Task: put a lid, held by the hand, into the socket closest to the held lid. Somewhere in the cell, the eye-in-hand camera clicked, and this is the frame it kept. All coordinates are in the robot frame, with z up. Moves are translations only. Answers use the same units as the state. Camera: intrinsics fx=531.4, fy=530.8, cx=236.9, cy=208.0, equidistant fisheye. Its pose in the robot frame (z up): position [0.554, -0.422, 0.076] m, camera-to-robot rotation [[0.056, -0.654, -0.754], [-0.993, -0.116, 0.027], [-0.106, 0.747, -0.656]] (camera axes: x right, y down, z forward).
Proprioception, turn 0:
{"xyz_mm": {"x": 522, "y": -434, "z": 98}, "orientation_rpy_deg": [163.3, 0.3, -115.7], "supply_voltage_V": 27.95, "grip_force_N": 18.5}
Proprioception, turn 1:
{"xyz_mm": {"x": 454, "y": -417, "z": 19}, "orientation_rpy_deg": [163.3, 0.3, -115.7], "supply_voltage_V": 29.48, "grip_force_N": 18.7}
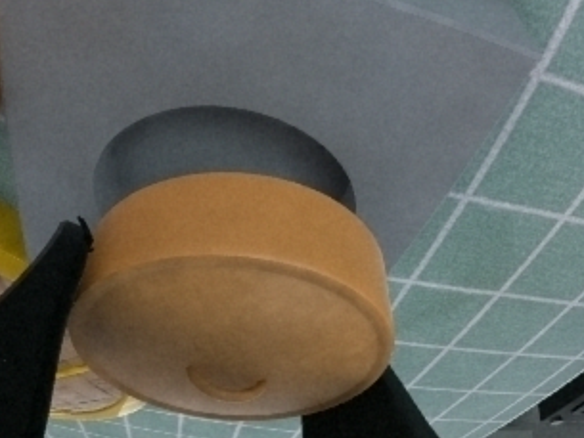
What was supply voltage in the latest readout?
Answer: 29.48 V

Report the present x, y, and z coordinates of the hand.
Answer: {"x": 454, "y": -417, "z": 19}

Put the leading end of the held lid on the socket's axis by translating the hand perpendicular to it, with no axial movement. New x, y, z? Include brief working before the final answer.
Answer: Now at {"x": 454, "y": -417, "z": 19}
Move by {"x": -3, "y": 5, "z": 0}
x: 454 - 3 = 451
y: -417 + 5 = -412
z: 19 + 0 = 19
Answer: {"x": 451, "y": -412, "z": 19}
